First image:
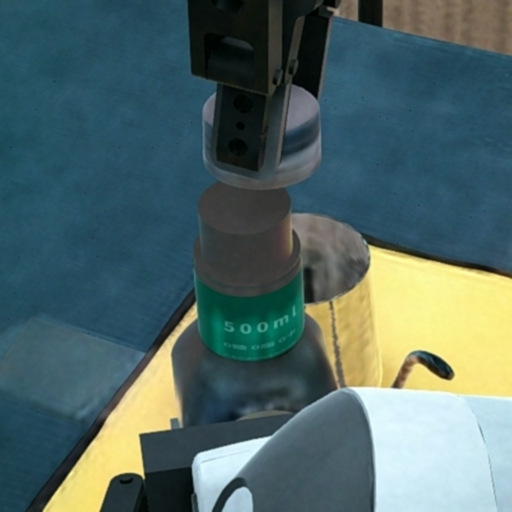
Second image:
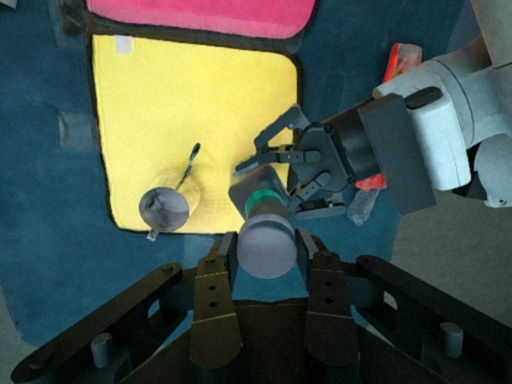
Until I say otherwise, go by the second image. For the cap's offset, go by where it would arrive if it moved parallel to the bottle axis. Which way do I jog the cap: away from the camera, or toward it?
away
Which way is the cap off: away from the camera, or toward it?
toward
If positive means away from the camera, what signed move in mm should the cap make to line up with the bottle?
+6.3 mm
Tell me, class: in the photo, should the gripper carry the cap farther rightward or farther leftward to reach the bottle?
It should carry it farther rightward.
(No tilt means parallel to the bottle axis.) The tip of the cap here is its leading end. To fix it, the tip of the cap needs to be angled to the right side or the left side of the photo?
It needs to be angled to the left side.
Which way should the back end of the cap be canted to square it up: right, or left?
It should be canted right.
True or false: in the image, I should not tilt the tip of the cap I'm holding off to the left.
False
